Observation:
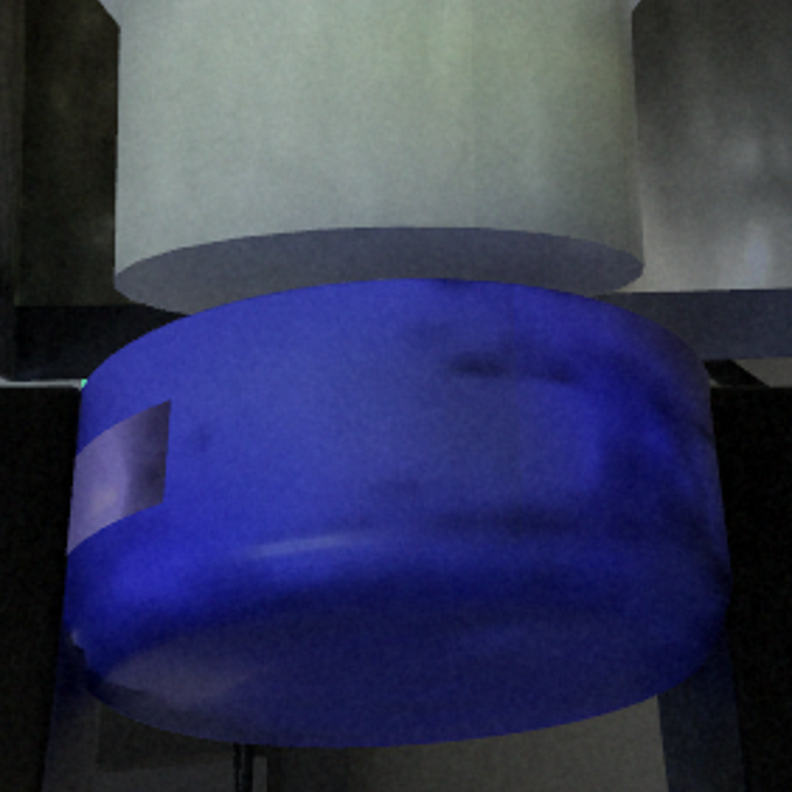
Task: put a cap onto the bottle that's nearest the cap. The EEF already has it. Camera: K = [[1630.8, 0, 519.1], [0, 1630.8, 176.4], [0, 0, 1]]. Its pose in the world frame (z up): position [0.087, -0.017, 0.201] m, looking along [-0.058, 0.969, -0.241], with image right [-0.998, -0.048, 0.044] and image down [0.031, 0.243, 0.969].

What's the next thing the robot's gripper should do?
Tilt the cap's rear end 17 degrees away from the camera, pivoting on its leading end. Move the cap 1 mm left and 7 mm away from the camera. Then slide it straight on.
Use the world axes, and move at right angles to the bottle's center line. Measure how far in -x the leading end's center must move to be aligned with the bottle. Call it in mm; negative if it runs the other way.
-1
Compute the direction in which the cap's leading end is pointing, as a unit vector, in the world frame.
[0.00, 0.29, -0.96]
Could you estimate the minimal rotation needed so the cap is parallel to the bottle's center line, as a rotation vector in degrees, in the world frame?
[-17, 0, 0]
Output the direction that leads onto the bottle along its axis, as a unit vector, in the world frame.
[0.00, 0.00, -1.00]
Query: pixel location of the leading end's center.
[396, 409]
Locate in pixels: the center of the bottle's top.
[383, 283]
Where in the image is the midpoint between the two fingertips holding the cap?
[390, 424]
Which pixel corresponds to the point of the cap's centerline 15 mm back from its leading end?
[402, 644]
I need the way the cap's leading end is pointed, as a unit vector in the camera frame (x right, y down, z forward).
[-0.06, -0.86, 0.51]
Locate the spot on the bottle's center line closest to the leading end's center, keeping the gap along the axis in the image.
[386, 420]
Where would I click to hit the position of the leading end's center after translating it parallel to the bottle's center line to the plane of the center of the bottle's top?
[392, 264]
